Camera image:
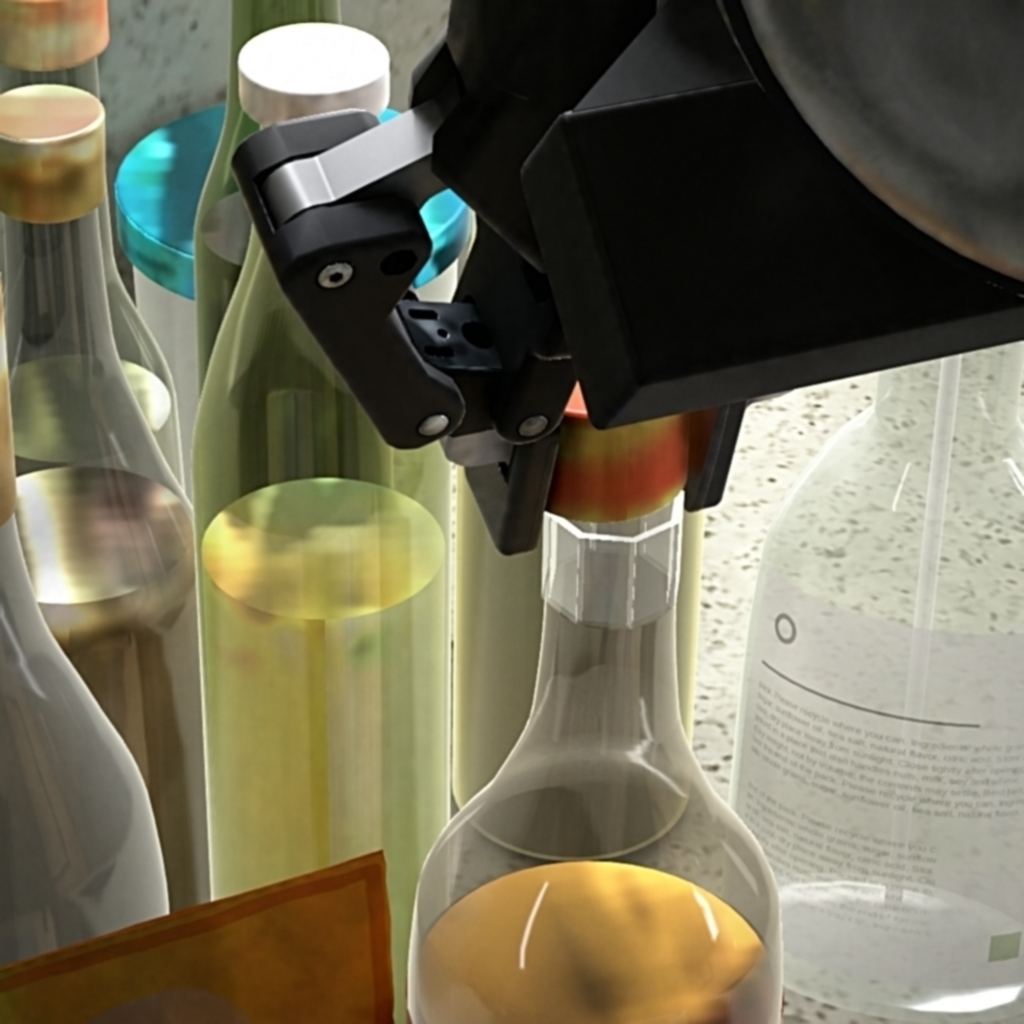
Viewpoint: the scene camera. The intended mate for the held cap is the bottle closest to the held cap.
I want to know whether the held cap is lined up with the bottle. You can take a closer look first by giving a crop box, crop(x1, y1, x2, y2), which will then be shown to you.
crop(430, 350, 710, 630)
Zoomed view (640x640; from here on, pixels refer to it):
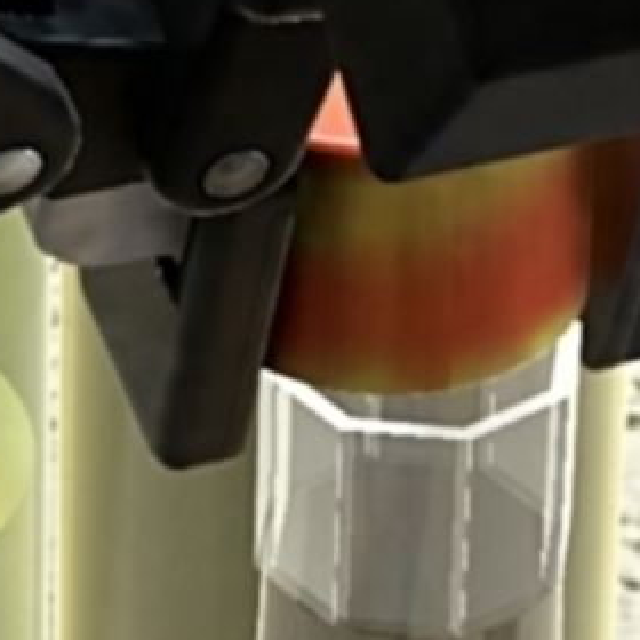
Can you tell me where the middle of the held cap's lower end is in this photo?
[389, 289]
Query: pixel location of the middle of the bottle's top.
[421, 346]
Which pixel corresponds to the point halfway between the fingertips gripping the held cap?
[367, 327]
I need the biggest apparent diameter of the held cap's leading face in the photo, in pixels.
399 px
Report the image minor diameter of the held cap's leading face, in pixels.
221 px
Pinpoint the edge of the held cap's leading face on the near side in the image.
[384, 402]
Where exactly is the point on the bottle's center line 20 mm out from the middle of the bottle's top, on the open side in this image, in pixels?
[430, 129]
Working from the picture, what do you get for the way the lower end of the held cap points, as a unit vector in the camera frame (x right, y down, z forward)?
[0.01, 0.83, 0.56]
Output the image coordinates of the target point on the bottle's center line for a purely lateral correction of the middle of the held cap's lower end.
[423, 294]
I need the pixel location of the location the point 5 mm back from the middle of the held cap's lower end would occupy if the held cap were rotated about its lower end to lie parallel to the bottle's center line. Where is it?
[391, 235]
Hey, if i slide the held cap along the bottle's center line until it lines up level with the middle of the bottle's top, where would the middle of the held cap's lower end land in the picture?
[387, 340]
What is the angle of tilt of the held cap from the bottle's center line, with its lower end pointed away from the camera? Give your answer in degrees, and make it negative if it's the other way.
-0.4
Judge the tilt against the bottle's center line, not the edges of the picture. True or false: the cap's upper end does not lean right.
true
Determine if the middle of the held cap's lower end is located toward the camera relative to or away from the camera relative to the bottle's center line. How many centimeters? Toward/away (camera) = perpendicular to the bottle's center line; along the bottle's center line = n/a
Away, 0.1 cm
